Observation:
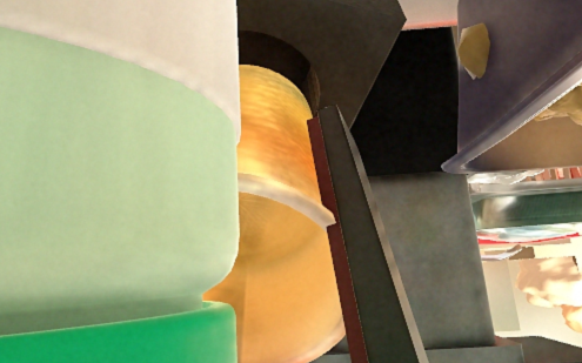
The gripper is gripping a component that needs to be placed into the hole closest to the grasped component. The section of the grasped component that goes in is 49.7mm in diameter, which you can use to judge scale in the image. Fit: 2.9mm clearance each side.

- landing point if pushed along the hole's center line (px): x=244, y=110
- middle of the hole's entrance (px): x=239, y=99
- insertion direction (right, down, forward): [-0.05, -0.64, 0.77]

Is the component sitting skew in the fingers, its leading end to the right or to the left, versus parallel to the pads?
left
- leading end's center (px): x=244, y=124

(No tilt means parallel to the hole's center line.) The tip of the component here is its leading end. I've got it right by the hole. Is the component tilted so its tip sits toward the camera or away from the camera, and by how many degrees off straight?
Tip away from the camera, 12°

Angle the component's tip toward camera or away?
toward
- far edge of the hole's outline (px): x=239, y=156

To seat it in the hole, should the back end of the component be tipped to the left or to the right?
right

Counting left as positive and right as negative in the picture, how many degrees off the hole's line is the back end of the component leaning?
4°
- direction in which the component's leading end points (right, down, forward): [0.01, -0.47, 0.88]

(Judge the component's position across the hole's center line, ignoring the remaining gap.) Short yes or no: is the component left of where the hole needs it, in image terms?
No

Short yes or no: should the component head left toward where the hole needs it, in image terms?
Yes

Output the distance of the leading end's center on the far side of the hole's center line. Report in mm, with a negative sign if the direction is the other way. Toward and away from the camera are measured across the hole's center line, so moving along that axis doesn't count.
5
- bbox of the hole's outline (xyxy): [156, 30, 320, 155]
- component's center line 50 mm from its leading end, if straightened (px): x=245, y=251
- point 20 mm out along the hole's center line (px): x=239, y=140
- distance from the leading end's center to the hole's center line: 5 mm
